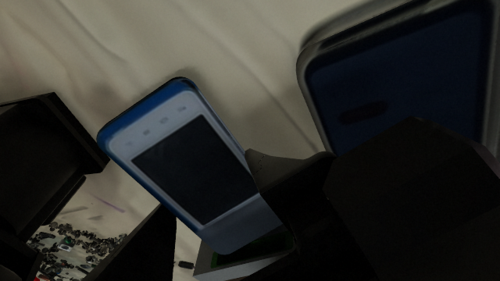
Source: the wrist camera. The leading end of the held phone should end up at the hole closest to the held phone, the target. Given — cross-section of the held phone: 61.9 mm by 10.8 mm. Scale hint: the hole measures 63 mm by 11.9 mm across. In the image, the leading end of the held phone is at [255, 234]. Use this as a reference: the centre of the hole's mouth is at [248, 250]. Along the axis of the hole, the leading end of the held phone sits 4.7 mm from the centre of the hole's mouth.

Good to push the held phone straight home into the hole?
Not yet. Swing the held phone's tail end 5° toward the bottom of the picture, pivoting on its leading end. Roll it 18° clockwise, as seen from its tail end. Move the held phone 12 mm toward the bottom of the picture and 1 mm to the far side. Then slide it straight in.
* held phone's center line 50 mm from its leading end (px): [218, 193]
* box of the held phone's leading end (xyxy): [226, 212, 287, 256]
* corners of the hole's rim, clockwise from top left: [218, 251], [285, 232], [285, 248], [215, 266]
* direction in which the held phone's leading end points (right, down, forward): [0.51, 0.73, 0.45]
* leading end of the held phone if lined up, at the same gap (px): [245, 247]
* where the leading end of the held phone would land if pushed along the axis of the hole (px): [259, 237]
